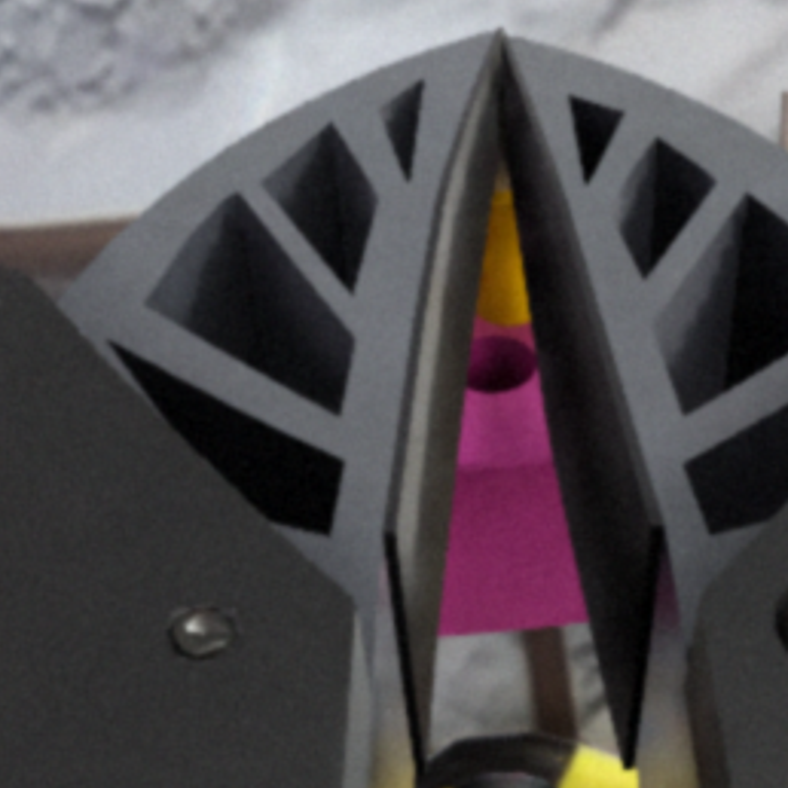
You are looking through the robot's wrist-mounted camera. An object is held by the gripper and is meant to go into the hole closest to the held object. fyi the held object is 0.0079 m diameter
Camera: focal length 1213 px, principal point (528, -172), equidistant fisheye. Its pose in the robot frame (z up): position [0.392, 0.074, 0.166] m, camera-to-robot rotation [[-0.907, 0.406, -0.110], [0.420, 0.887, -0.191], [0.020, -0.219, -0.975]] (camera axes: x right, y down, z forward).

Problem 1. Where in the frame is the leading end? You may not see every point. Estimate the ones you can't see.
(509, 304)
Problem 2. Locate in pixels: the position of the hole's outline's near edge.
(494, 393)
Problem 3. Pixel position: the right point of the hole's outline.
(537, 361)
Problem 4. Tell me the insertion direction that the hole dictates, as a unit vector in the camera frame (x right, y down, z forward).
[0.03, 0.96, 0.29]
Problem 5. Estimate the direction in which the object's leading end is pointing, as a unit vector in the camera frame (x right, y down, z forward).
[0.04, 0.96, 0.29]
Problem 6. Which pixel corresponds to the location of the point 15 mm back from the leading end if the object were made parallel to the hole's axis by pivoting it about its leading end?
(504, 191)
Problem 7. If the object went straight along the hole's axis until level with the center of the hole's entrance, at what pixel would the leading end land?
(509, 309)
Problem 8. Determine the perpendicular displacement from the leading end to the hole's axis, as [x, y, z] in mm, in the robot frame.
[3.4, 3.3, 7.8]
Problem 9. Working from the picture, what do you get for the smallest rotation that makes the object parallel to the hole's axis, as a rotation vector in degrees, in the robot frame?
[0, 0, 0]
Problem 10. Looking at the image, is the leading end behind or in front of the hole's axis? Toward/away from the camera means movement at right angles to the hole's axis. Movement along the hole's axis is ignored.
Behind
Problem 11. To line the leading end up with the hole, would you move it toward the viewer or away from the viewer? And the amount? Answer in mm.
8.9 mm toward
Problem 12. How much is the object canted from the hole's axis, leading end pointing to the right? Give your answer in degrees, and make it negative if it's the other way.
0.6
